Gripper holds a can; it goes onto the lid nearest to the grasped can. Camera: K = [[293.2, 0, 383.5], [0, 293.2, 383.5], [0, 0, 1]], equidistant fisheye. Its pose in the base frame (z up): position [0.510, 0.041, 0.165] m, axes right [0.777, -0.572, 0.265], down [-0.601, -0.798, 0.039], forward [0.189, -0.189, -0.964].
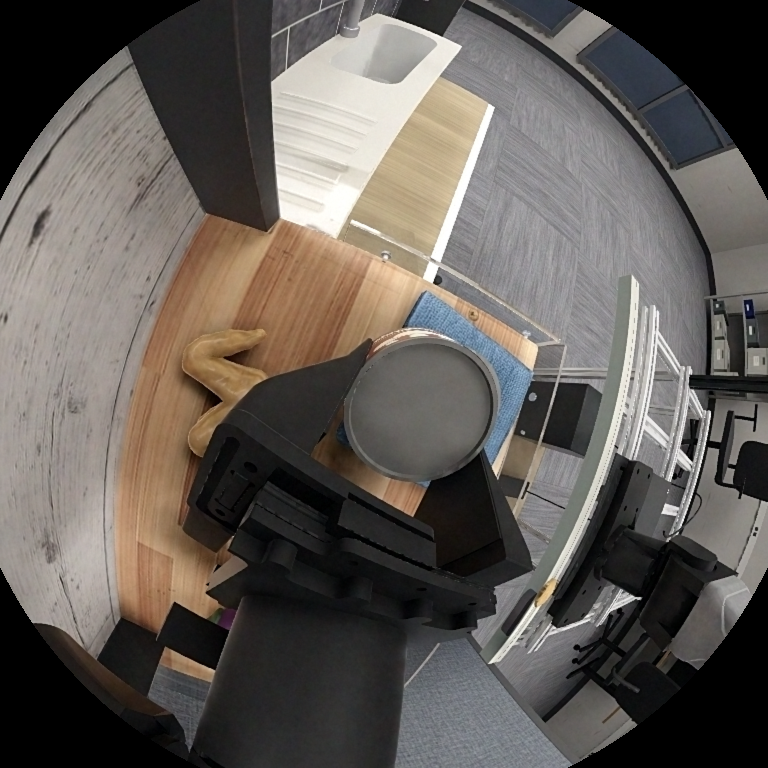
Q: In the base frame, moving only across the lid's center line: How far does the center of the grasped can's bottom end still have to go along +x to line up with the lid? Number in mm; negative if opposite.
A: 24.5
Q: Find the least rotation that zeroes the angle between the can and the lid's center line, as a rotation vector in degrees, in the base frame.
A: [-6, 19, 0]
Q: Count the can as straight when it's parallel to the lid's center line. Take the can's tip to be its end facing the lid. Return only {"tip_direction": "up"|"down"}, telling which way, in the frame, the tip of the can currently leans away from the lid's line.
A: {"tip_direction": "up"}
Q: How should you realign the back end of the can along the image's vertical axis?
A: Tilt it up
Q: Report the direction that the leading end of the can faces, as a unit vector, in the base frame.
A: [0.32, 0.10, -0.94]
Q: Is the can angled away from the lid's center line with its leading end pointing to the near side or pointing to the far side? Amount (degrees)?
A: 8.6° to the far side
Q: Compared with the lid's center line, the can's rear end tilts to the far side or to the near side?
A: Near side
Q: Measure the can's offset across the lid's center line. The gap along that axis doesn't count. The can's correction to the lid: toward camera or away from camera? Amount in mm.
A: Away from camera, 35.5 mm.
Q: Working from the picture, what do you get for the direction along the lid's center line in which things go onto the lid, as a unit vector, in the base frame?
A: [0.00, 0.00, -1.00]
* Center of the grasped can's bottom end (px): [412, 392]
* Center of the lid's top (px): [460, 400]
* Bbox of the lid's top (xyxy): [410, 346, 501, 451]
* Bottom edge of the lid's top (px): [450, 452]
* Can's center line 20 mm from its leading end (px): [419, 407]
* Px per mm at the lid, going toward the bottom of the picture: 1.7
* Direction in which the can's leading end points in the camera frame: [-0.06, -0.31, 0.95]
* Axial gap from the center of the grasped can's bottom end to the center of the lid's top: 12.9 mm
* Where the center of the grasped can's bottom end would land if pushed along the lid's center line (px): [404, 390]
